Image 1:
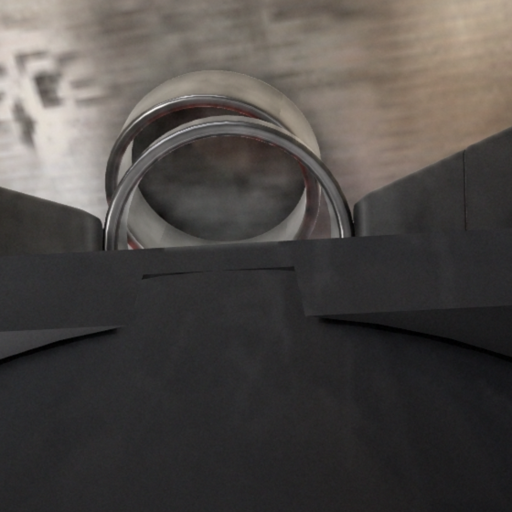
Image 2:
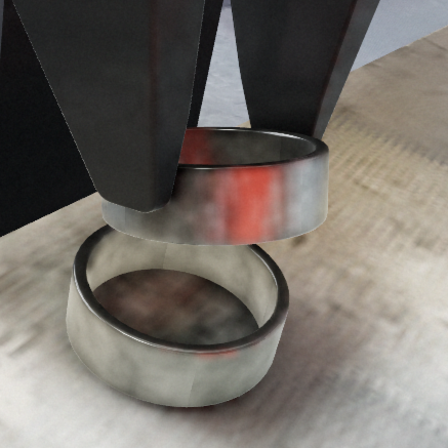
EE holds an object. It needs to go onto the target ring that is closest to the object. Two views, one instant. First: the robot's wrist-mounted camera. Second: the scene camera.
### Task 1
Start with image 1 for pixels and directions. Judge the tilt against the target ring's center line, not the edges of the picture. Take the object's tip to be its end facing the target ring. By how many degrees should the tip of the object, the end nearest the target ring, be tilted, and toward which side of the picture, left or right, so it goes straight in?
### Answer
2° to the right

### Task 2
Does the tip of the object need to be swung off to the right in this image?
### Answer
Yes.

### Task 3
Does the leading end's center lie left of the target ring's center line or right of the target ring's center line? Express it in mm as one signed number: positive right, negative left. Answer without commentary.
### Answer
4.5

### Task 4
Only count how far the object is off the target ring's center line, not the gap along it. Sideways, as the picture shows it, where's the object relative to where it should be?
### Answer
Too far right

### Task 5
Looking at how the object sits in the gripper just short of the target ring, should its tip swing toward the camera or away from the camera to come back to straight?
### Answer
Its tip should swing 21° toward the camera.

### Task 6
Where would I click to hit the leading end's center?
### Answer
[228, 231]

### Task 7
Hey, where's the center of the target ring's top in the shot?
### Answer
[210, 195]

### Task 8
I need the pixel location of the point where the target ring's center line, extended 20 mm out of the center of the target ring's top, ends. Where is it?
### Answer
[192, 257]

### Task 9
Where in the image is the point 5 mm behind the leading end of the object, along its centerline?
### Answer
[228, 237]

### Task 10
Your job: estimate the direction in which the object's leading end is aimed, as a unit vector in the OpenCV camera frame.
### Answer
[0.04, -0.06, 1.00]

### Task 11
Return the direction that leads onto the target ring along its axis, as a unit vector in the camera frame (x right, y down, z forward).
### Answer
[0.15, -0.39, 0.91]

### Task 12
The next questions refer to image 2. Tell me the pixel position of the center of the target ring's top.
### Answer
[183, 274]

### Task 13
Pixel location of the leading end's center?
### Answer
[214, 212]

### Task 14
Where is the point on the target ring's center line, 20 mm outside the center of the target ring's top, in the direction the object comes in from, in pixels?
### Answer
[205, 177]

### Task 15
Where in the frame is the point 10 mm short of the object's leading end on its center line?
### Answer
[214, 155]

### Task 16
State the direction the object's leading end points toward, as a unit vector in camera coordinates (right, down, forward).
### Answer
[0.00, 0.98, 0.19]

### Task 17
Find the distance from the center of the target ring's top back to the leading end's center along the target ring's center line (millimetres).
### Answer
11.5 mm

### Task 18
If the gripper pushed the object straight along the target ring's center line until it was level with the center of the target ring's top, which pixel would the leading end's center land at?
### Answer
[202, 266]

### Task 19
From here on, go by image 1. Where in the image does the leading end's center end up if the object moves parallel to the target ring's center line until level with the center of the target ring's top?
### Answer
[236, 197]

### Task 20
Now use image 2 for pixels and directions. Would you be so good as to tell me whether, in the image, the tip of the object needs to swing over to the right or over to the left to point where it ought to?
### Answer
It needs to swing 12° over to the left.

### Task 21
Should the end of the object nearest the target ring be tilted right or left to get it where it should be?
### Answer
left
